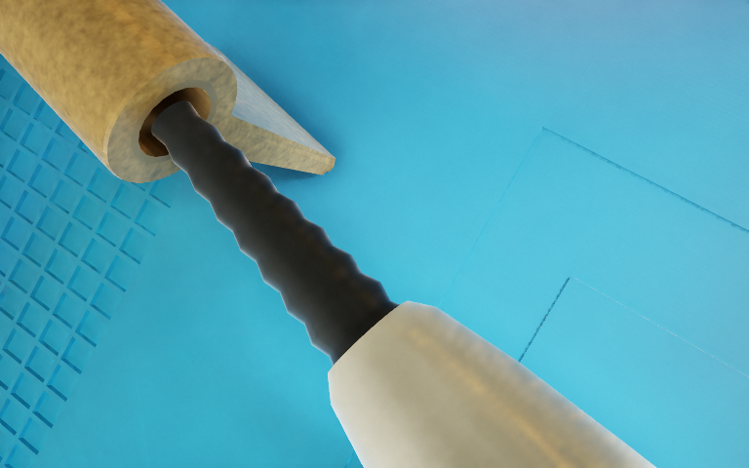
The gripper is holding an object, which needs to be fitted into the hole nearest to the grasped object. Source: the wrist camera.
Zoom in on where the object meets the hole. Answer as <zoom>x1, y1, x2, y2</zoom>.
<zoom>0, 10, 360, 370</zoom>
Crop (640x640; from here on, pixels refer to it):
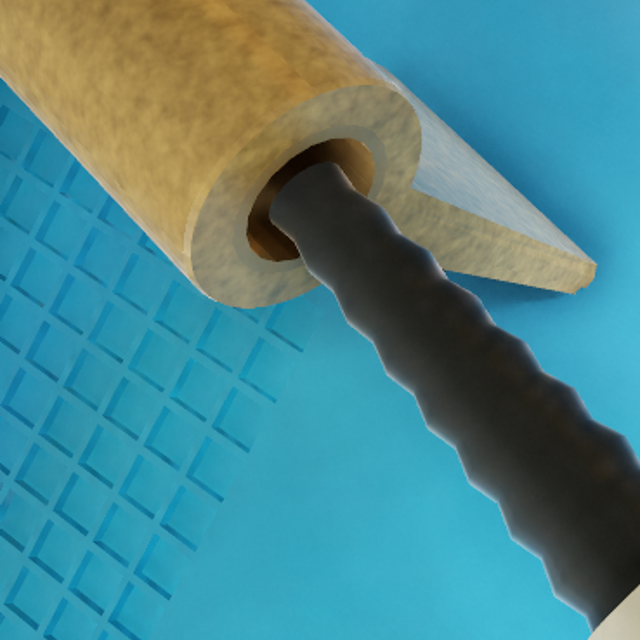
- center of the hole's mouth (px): [312, 201]
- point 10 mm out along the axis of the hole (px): [397, 285]
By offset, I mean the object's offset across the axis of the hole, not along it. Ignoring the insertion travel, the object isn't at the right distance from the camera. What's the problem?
It's too close to the camera.
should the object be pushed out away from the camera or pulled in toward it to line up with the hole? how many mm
pushed out away from the camera, 2.9 mm
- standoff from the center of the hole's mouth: 1.1 mm
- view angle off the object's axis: 63.2°
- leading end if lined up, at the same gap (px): [321, 210]
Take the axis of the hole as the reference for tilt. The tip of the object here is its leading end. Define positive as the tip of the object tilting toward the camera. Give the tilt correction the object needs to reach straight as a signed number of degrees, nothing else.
-6.7
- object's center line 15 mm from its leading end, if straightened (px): [438, 327]
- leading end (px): [305, 194]
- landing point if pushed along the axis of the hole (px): [296, 185]
